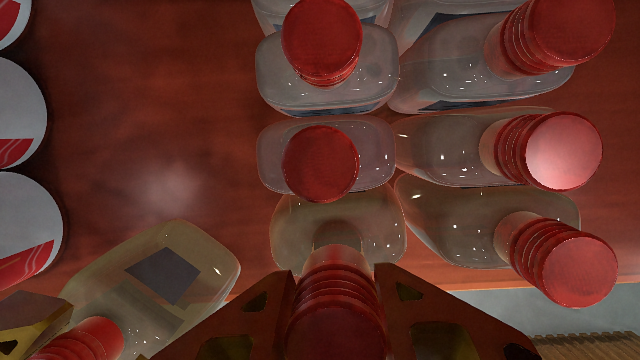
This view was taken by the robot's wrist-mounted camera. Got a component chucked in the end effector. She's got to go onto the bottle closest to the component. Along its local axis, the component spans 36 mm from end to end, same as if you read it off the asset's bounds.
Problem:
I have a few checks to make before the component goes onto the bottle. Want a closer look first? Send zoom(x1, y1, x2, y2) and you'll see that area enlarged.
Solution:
zoom(250, 160, 450, 360)
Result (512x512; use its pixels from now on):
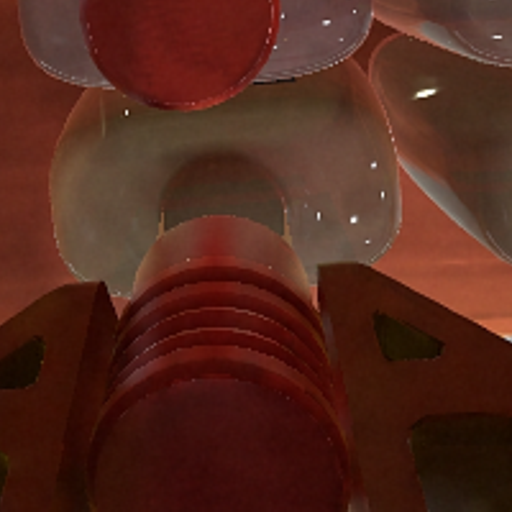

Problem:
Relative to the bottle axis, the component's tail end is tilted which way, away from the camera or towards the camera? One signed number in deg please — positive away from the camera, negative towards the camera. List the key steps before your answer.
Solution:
If it were straight, the component would be seen about 20° from end-on
It's seen about 25° from end-on
Its tail end leans 25 - 20 = 5° away from the camera, so its leading end points towards the camera
Answer: 5

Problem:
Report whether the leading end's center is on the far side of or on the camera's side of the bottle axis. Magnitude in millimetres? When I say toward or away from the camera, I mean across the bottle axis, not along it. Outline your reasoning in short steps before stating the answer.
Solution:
Leading end at x=221, y=296, bottle at x=223, y=287
Gap along the axis ≈ 3.6 mm
Pushed straight on, it lands at x=221, y=285
Its miss has a component of 1.2 px towards the camera
Scale that way ≈ 7.97 px/mm
Offset = 1.2 / 7.97 = 0.2 mm
Answer: 0.2 mm to the camera's side

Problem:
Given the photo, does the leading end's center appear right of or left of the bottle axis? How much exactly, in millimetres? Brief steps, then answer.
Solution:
Leading end at x=221, y=296, bottle at x=223, y=287
Gap along the axis ≈ 3.6 mm
Pushed straight on, it lands at x=221, y=285
Its miss has a component of 1.7 px left
Scale that way ≈ 8.26 px/mm
Offset = 1.7 / 8.26 = 0.2 mm
Answer: 0.2 mm left

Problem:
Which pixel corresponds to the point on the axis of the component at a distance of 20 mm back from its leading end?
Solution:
x=219, y=385

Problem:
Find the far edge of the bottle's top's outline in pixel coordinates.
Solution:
x=222, y=360

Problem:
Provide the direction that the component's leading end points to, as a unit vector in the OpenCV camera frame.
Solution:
[0.05, -0.20, 0.98]

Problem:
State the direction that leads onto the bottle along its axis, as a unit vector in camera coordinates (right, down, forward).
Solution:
[0.05, -0.12, 0.99]

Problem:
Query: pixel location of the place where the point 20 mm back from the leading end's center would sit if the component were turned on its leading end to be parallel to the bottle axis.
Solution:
x=220, y=368
